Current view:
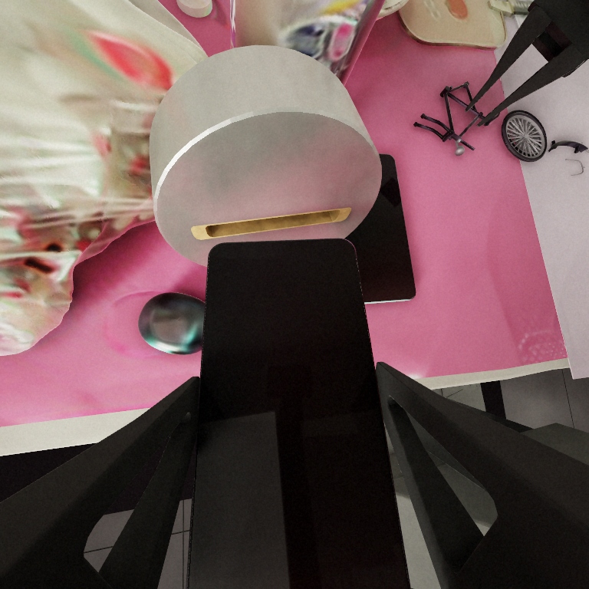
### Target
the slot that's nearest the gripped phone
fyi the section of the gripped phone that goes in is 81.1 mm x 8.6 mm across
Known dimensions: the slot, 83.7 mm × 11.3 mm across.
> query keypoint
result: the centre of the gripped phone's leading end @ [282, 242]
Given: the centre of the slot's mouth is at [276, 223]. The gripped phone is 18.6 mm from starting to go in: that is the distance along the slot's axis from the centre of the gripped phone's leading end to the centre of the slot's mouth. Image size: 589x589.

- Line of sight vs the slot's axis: 54°
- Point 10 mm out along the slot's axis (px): [280, 236]
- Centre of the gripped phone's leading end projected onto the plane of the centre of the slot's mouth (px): [275, 216]
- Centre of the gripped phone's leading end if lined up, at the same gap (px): [283, 248]
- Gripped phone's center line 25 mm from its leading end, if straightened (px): [293, 282]

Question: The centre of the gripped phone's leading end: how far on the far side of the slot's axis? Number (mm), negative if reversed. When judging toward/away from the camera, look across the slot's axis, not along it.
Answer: -7.1

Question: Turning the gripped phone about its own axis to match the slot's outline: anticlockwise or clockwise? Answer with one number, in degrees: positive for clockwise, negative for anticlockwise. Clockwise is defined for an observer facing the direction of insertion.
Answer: 7

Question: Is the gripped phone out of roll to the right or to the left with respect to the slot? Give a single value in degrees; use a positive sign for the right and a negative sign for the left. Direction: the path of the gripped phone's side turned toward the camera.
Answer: -7

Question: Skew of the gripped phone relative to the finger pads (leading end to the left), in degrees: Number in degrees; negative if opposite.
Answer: 1

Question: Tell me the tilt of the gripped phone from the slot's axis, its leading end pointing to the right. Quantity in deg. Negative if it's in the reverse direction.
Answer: 11
